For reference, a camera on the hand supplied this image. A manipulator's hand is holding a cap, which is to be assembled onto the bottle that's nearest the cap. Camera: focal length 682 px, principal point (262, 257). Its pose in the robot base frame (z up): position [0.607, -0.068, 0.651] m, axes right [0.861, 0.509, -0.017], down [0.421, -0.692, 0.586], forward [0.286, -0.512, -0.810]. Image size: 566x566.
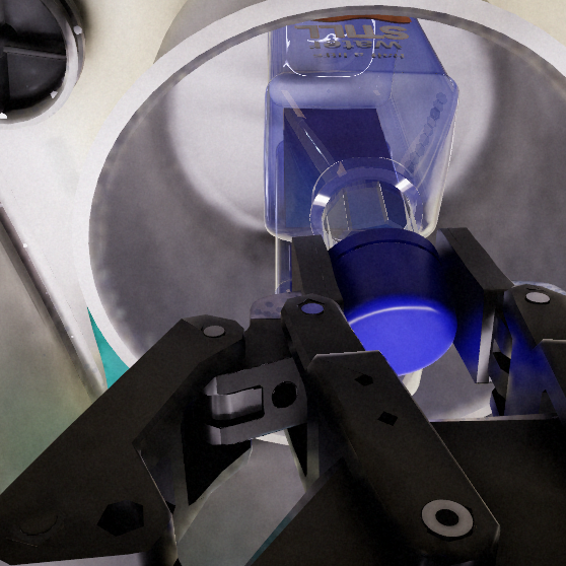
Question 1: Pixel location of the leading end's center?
(377, 273)

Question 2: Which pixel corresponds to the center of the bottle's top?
(375, 261)

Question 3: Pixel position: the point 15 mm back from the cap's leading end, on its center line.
(387, 319)

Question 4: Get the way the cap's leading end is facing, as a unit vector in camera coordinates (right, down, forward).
[-0.05, -0.71, 0.70]

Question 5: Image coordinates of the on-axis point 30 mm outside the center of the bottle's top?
(390, 340)

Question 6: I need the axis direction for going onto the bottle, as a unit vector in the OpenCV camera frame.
[0.02, -0.59, 0.81]

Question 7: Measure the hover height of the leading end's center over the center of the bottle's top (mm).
5.3

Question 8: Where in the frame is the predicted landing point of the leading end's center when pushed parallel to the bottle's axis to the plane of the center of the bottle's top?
(374, 260)

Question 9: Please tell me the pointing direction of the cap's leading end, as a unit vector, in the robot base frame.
[-0.14, 0.11, -0.98]

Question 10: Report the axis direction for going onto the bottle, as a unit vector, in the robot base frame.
[0.00, 0.00, -1.00]

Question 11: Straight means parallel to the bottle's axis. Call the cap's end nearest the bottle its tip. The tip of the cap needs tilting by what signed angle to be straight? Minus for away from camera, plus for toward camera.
-10°

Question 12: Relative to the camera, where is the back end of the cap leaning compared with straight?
Away from the camera

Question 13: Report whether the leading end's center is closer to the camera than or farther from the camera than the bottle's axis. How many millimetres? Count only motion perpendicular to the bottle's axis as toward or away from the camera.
0.2 mm closer

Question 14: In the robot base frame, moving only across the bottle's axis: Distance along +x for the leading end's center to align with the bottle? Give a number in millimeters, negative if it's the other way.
0.2

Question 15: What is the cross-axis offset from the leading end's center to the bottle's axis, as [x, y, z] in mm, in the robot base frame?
[0.2, -0.1, 0.0]
